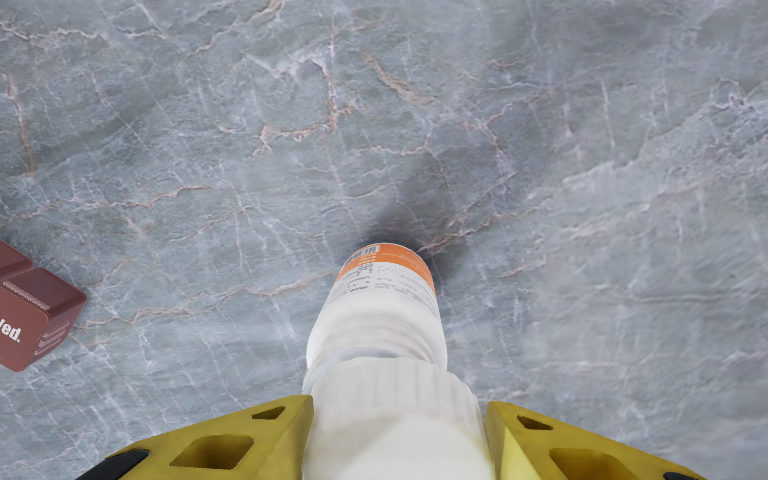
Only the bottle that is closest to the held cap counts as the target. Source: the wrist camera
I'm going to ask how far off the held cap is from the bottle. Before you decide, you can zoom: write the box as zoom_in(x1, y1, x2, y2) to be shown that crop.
zoom_in(240, 180, 540, 480)
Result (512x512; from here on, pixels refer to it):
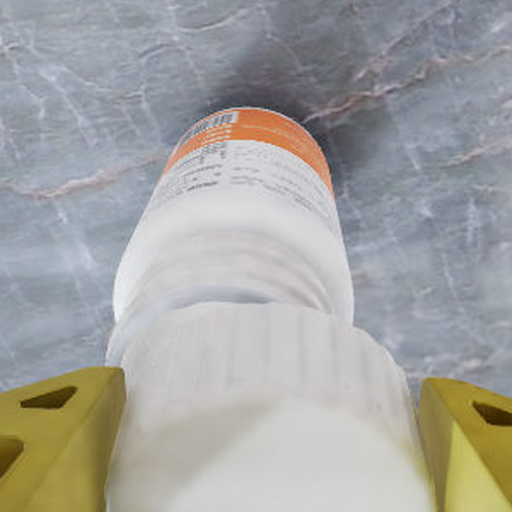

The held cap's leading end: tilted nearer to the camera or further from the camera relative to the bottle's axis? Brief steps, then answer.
If it were straight, the held cap would be seen about 43° from end-on
It's seen about 48° from end-on
Its tail end leans 48 - 43 = 5° further from the camera, so its leading end points nearer to the camera
So: nearer

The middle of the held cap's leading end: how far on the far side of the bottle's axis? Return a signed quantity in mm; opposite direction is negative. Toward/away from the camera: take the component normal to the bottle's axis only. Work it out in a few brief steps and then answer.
Leading end at (270, 420), bottle at (221, 393)
Gap along the axis ≈ 2.2 mm
Pushed straight on, it lands at (270, 408)
Its miss has a component of 10.6 px further from the camera
Scale that way ≈ 5.56 px/mm
Offset = 10.6 / 5.56 = 1.9 mm
So: 1.9

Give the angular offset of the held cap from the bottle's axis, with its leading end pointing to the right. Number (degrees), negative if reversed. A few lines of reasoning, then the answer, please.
Leading end at (270, 420)
10 mm back along its center line: (268, 483)
If it were straight, that would be at (268, 479)
The difference has a component of 0.5 px to the right
At about 7.71 px/mm, that's 0.5 / 7.71 = 0.1 mm
Its tail end leans asin(0.1 / 10) = 1° that way, so its leading end points to the left
So: -1

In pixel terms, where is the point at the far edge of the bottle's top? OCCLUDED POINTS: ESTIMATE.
(216, 489)

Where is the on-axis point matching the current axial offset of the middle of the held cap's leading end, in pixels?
(220, 404)
